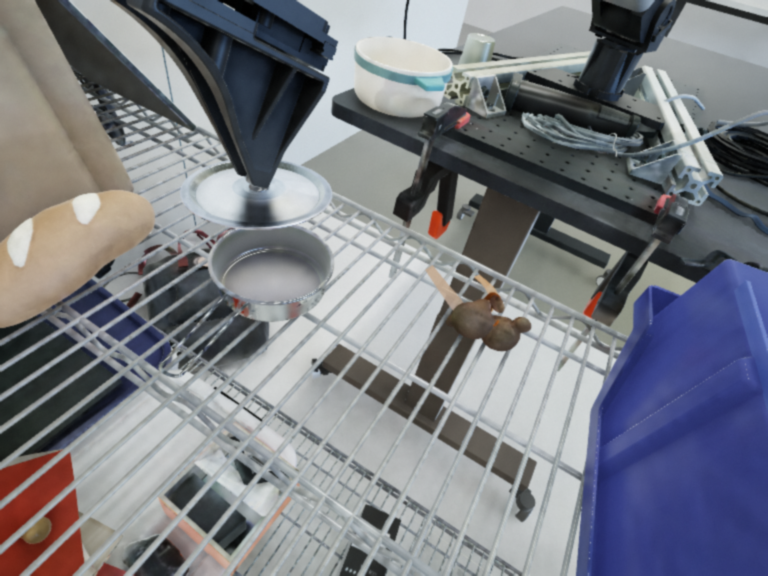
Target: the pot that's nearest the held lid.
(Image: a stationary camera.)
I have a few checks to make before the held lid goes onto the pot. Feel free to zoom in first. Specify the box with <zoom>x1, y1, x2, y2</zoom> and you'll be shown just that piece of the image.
<zoom>140, 130, 380, 370</zoom>
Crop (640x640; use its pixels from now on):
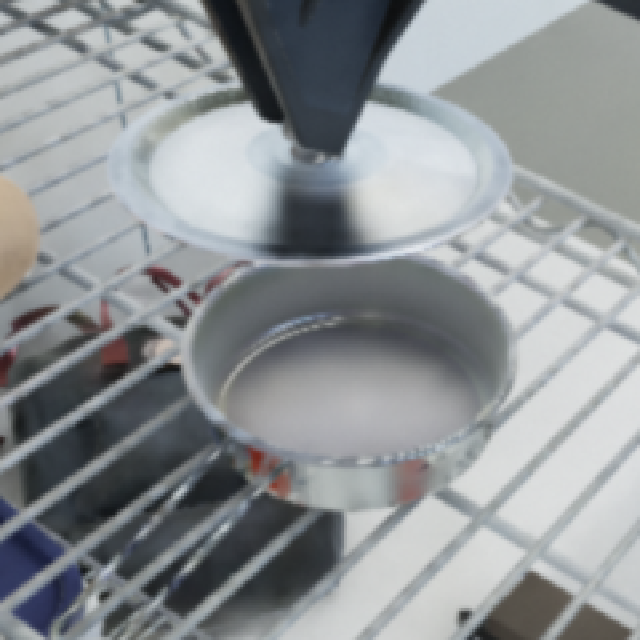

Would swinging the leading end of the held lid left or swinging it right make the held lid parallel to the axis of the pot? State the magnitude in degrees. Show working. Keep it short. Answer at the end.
Leading end at (319, 169)
10 mm back along its center line: (316, 133)
If it were straight, that would be at (317, 135)
The difference has a component of 0.6 px left
At about 4.12 px/mm, that's 0.6 / 4.12 = 0.1 mm
Its top leans asin(0.1 / 10) = 1° that way, so its leading end points right
Final answer: left, 1°

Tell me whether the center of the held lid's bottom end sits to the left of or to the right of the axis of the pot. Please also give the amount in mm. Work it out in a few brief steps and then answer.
Leading end at (319, 169), pot at (355, 341)
Gap along the axis ≈ 63.2 mm
Pushed straight on, it lands at (327, 349)
Its miss has a component of 27.8 px left
Scale that way ≈ 3.46 px/mm
Offset = 27.8 / 3.46 = 8.0 mm
Final answer: left, 8.0 mm

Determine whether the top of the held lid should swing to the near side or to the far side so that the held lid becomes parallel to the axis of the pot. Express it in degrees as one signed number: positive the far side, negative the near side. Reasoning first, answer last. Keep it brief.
Leading end at (319, 169)
10 mm back along its center line: (316, 133)
If it were straight, that would be at (317, 135)
The difference has a component of 2.2 px to the far side
At about 2.19 px/mm, that's 2.2 / 2.19 = 1.0 mm
Its top leans asin(1.0 / 10) = 6° that way, so its leading end points to the near side
Final answer: -6
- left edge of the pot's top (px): (179, 344)
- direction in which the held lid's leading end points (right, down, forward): [-0.13, 0.76, 0.64]
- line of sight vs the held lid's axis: 62°
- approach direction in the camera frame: [-0.16, 0.69, 0.70]
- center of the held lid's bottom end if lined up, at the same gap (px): (350, 163)
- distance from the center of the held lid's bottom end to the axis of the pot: 8.7 mm
